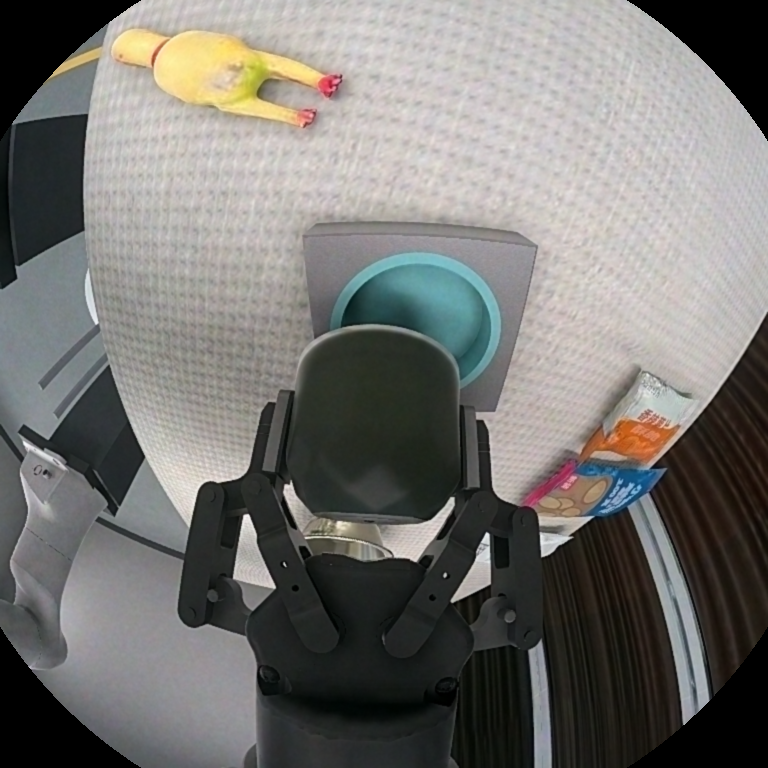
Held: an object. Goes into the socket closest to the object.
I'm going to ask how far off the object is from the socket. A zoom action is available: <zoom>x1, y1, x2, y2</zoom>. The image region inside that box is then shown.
<zoom>170, 210, 610, 650</zoom>
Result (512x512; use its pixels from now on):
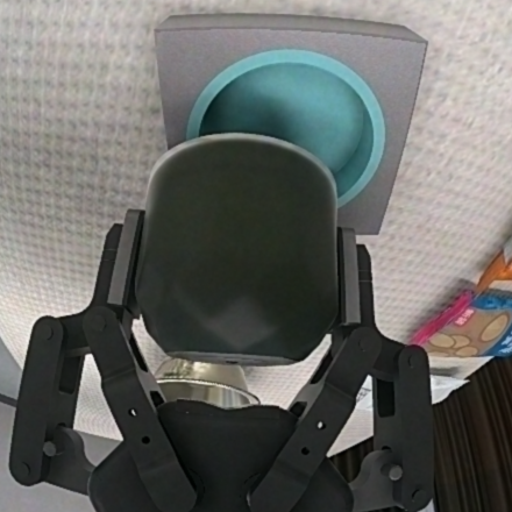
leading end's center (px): (241, 194)
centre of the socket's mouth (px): (286, 148)
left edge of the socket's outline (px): (198, 151)
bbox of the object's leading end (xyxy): [150, 133, 336, 234]
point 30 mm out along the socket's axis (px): (292, 189)
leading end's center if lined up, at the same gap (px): (290, 174)
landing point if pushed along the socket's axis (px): (243, 167)
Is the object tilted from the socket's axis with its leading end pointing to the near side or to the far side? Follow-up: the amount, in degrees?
near side, 20 degrees
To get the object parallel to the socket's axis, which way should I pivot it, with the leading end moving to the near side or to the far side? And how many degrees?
far side, 20 degrees
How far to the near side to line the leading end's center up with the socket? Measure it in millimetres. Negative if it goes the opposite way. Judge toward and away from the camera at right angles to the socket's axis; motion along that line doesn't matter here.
9.4
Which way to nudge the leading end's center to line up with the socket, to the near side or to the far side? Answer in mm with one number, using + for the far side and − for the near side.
-9.4
